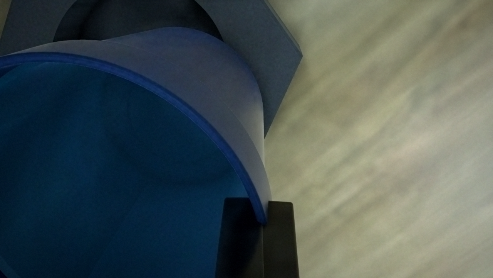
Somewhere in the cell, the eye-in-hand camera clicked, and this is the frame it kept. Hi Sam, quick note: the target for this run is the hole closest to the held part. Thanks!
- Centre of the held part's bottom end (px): (181, 109)
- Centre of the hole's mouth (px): (139, 73)
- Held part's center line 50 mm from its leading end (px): (132, 174)
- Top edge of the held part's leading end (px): (176, 26)
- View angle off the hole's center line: 17 degrees
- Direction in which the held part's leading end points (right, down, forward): [0.13, -0.37, 0.92]
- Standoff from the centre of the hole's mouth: 6.3 mm
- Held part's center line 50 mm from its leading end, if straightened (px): (144, 153)
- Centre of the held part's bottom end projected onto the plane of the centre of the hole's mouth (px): (185, 105)
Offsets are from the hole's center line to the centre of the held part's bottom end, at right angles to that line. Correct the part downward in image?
No
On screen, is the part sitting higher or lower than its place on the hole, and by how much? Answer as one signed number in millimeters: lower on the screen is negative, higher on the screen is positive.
-11.1 mm
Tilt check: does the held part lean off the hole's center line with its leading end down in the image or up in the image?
Up
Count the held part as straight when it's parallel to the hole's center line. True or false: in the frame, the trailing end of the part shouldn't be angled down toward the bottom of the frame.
True
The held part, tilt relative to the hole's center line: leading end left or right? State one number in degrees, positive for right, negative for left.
4
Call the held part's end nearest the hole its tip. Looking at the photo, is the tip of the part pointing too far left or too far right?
It's pointing too far right.
